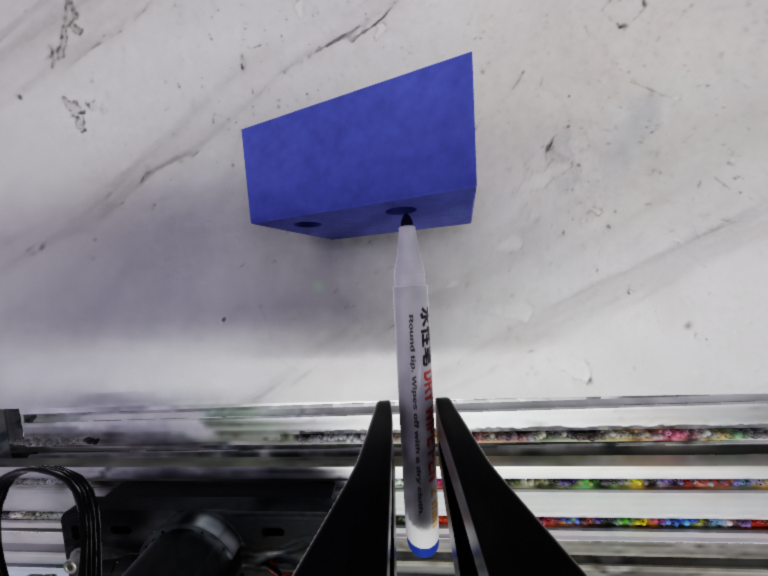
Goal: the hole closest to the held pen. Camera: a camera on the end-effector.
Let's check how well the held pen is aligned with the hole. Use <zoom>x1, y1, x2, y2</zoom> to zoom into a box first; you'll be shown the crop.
<zoom>350, 130, 520, 300</zoom>
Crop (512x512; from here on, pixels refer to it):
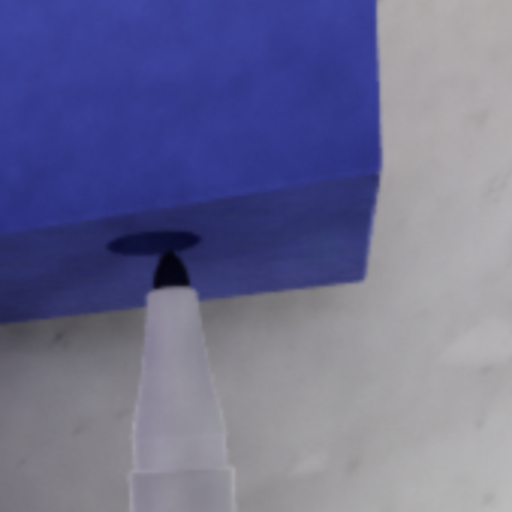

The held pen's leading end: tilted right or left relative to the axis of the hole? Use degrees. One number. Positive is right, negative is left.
0

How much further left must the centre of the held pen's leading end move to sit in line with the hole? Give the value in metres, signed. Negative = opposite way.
0.0020

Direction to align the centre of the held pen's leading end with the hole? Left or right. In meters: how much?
0.0020 m left

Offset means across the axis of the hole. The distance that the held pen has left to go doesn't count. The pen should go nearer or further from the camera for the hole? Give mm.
Further, 9.0 mm.

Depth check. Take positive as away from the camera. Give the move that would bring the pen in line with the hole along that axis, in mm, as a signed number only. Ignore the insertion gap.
+9.0

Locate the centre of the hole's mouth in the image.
[153, 243]

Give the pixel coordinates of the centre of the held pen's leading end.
[169, 250]

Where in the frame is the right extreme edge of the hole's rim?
[201, 239]

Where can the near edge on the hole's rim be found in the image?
[152, 231]

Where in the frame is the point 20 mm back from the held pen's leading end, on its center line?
[177, 413]

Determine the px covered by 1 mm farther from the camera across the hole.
1.8

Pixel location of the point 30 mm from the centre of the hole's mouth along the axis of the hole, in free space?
[166, 464]

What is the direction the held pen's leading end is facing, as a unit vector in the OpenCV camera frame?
[-0.06, -1.00, -0.04]

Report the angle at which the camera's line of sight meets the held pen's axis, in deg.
75

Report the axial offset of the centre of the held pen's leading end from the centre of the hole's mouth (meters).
0.0032

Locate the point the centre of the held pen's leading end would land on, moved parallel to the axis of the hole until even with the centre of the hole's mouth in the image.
[168, 224]

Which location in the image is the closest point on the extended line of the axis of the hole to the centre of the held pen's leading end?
[154, 267]

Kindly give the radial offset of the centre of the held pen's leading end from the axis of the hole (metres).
0.0093
